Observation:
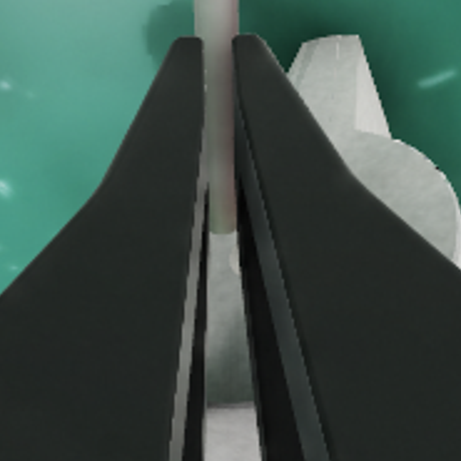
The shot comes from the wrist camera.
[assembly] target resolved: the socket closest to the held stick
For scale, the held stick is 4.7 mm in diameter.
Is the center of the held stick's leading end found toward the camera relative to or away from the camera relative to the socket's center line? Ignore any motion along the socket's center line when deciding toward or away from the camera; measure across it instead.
toward

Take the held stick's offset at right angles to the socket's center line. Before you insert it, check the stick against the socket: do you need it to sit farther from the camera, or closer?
Farther

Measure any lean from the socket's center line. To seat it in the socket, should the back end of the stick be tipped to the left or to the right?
left

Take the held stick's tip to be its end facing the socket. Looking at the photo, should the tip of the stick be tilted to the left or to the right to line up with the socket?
To the right.
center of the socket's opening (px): (269, 250)
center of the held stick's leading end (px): (222, 223)
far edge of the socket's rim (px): (257, 226)
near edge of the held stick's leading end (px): (227, 236)
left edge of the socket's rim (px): (231, 267)
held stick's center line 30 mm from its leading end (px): (216, 27)
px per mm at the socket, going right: 7.7
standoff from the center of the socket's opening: 9 mm
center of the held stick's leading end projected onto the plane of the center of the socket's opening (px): (243, 266)
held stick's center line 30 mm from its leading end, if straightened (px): (136, 39)
